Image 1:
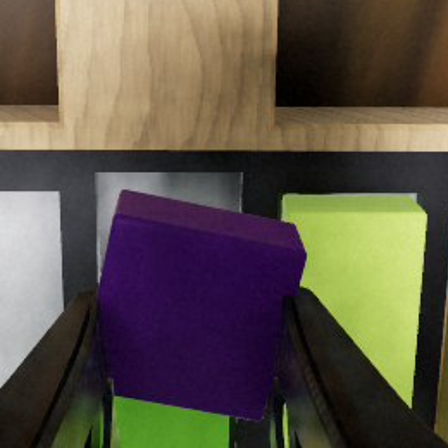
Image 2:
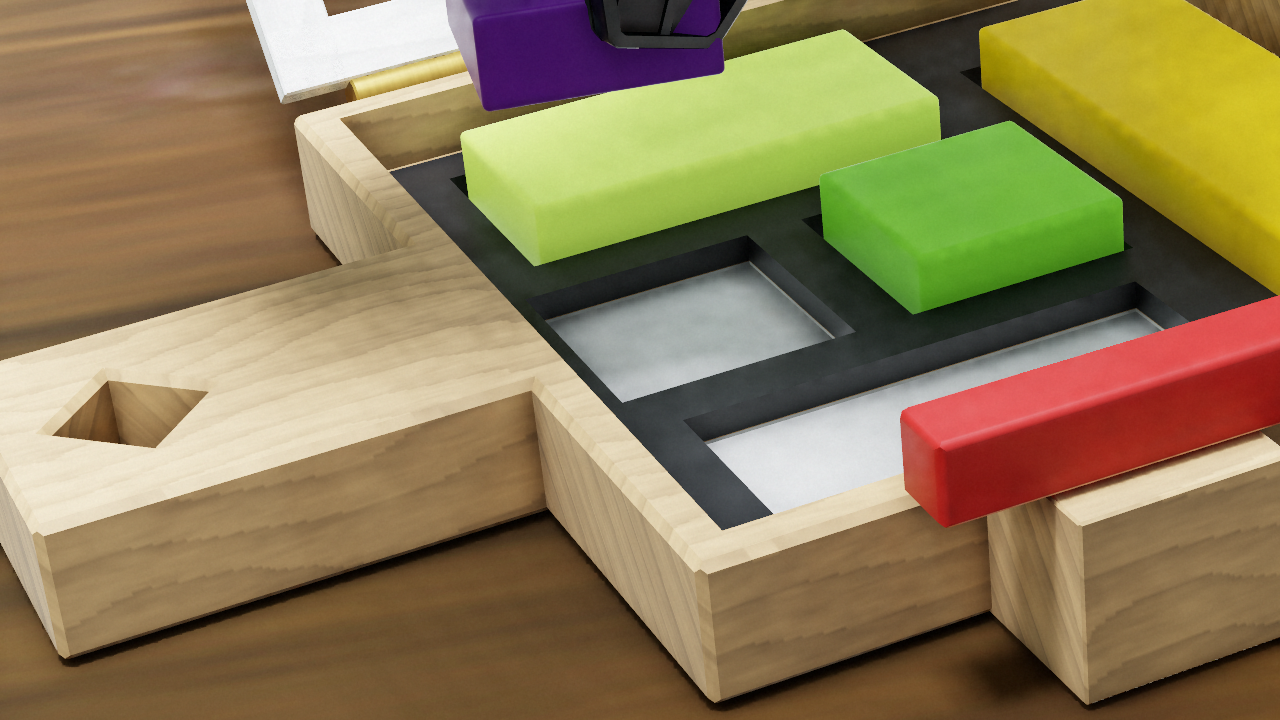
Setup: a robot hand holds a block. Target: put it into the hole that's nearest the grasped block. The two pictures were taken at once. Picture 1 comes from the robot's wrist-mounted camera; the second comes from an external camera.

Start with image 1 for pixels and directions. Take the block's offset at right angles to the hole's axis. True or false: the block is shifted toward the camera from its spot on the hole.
True
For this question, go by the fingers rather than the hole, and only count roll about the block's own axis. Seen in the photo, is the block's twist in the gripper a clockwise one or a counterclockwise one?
It's a clockwise twist.
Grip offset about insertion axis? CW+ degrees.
+13°
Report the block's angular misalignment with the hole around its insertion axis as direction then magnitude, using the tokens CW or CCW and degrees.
CW 12
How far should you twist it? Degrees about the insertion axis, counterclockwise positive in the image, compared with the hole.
+12
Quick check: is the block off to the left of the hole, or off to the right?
It's off to the right.
